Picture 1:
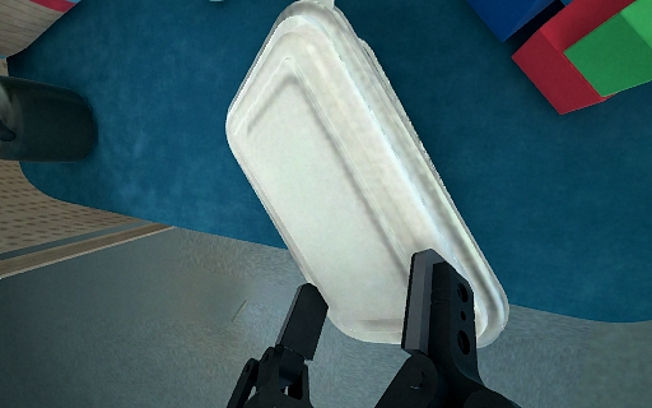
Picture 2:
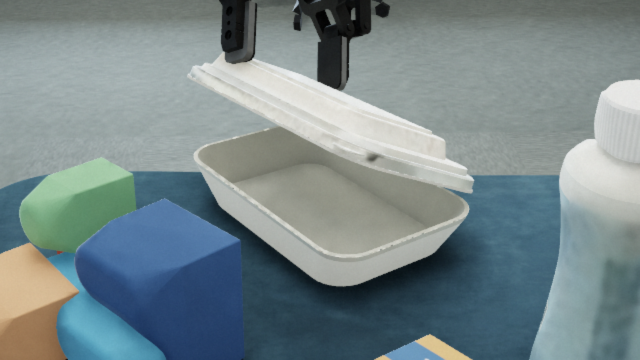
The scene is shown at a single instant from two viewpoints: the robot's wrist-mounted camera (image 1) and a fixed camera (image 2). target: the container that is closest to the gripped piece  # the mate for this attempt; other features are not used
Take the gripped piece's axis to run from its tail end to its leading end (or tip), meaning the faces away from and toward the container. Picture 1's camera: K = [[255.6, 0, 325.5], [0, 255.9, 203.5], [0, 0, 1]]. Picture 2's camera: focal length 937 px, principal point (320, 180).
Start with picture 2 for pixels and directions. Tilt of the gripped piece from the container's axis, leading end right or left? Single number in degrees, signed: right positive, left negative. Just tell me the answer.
-20

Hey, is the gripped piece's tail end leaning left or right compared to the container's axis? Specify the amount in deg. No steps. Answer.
20 deg right

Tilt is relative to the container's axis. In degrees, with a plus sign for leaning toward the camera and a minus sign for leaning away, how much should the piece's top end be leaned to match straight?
+18°

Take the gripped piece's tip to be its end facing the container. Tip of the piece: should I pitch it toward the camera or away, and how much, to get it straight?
Away, 18°

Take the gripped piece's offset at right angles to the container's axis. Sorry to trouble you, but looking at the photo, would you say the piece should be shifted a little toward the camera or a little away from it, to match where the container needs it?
toward

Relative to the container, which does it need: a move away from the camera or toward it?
toward

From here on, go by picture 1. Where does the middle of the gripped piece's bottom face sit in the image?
(337, 202)

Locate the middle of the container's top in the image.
(347, 184)

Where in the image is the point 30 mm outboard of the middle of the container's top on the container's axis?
(337, 187)

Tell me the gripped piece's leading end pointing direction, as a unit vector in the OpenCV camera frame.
[0.62, -0.36, 0.70]

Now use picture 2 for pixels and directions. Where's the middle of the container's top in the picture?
(324, 178)

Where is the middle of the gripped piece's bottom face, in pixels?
(323, 132)

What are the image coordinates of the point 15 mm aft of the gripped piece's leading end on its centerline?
(331, 110)

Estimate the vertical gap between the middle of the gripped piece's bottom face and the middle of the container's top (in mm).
29

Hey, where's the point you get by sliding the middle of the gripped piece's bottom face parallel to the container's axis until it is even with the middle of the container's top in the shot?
(323, 172)

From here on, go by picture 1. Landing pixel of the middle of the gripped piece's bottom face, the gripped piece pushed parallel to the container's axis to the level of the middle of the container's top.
(347, 197)
